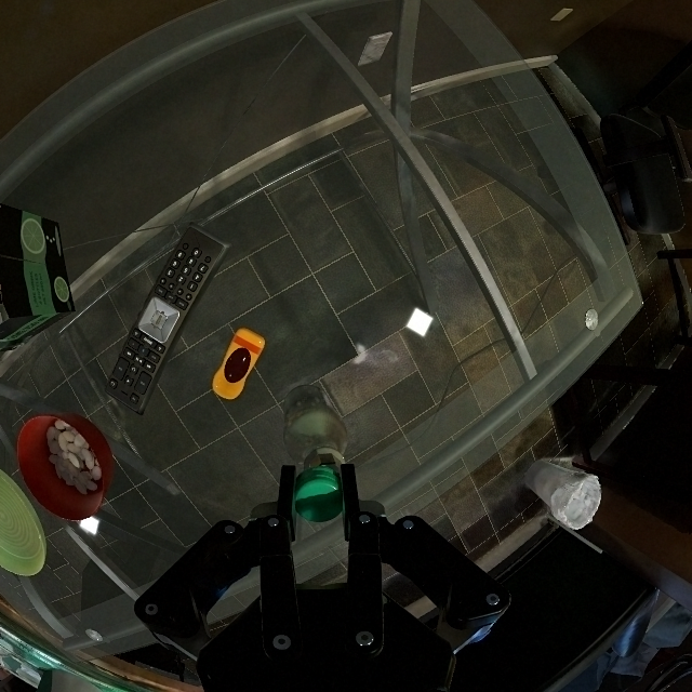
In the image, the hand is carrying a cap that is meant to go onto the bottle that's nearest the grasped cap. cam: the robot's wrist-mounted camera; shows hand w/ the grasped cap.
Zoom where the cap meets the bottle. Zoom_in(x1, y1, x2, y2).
zoom_in(250, 440, 360, 550)
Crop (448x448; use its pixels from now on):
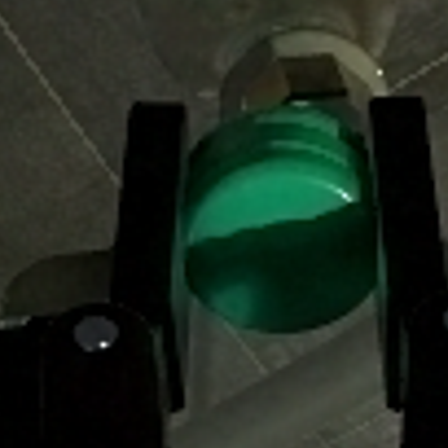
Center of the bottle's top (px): [319, 151]
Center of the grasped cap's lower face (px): [279, 188]
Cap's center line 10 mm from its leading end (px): [281, 227]
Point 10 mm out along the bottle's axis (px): [330, 183]
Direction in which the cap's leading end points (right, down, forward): [-0.09, -0.12, 0.99]
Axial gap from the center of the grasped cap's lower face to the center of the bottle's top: 16.1 mm
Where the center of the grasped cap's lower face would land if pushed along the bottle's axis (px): [266, 136]
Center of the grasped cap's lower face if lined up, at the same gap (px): [337, 203]
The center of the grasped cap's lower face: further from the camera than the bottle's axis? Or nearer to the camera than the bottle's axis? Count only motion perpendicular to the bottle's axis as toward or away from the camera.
Nearer
